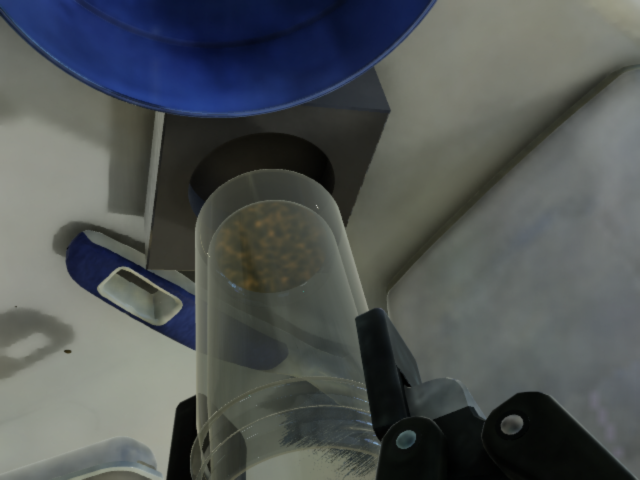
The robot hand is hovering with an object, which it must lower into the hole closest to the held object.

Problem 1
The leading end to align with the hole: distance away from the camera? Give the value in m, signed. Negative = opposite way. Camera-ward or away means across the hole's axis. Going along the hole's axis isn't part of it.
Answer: -0.003

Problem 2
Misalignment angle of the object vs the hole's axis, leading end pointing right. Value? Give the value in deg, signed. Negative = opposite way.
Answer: +1

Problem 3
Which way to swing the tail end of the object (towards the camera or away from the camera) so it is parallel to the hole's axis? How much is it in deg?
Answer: Away, 13°

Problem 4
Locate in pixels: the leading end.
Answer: (268, 229)

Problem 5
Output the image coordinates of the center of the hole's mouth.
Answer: (262, 189)

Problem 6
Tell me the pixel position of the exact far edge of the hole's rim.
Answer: (271, 238)

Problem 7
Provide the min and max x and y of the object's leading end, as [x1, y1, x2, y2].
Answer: [195, 166, 339, 285]

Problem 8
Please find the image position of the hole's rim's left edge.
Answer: (189, 203)

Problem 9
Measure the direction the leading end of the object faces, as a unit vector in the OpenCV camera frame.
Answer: [-0.14, -0.57, 0.81]

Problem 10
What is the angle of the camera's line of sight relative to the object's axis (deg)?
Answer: 35°

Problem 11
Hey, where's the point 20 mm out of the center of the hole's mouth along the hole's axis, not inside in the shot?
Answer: (271, 235)

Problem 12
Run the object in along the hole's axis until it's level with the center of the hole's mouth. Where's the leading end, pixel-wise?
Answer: (262, 195)
